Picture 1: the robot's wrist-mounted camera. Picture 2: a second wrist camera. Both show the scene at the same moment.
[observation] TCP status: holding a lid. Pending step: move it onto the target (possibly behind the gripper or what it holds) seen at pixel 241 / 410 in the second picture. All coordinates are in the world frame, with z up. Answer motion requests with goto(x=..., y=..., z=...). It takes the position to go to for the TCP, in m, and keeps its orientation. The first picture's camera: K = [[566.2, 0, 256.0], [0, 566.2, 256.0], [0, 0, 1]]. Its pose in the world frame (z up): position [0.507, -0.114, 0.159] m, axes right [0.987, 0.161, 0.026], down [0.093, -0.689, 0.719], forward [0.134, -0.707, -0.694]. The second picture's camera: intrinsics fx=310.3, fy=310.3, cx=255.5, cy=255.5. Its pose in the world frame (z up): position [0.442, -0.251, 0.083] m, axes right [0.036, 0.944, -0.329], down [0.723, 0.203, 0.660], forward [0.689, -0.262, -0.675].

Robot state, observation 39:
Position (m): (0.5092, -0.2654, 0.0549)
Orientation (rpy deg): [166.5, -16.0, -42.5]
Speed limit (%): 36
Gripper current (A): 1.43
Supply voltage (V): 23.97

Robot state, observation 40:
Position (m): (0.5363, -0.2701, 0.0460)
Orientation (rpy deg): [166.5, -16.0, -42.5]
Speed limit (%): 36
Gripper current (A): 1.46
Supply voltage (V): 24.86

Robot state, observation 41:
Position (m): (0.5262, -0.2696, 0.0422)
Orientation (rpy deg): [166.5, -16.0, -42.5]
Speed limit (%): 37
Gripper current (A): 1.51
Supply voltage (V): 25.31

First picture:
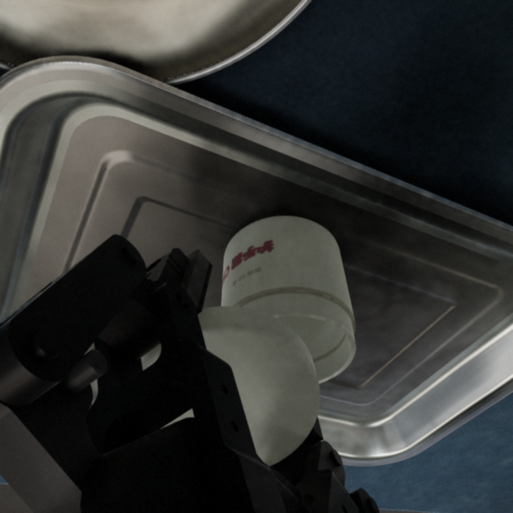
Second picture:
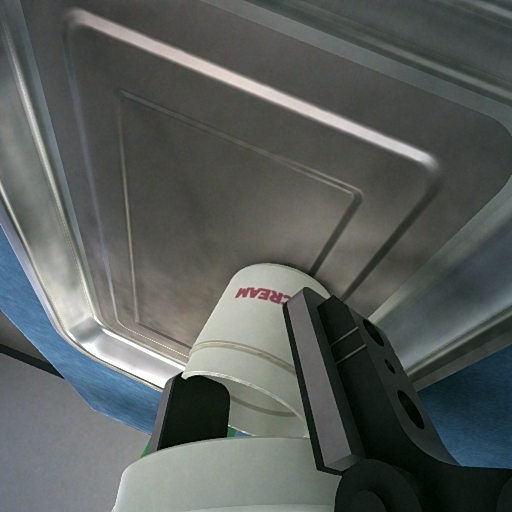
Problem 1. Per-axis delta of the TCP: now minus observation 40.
(-0.0101, 0.0005, -0.0038)
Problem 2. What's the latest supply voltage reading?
25.31 V
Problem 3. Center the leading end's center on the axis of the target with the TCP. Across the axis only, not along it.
goto(x=0.5489, y=-0.2808, z=0.0422)
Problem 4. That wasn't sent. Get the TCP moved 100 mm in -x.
goto(x=0.4262, y=-0.2696, z=0.0422)
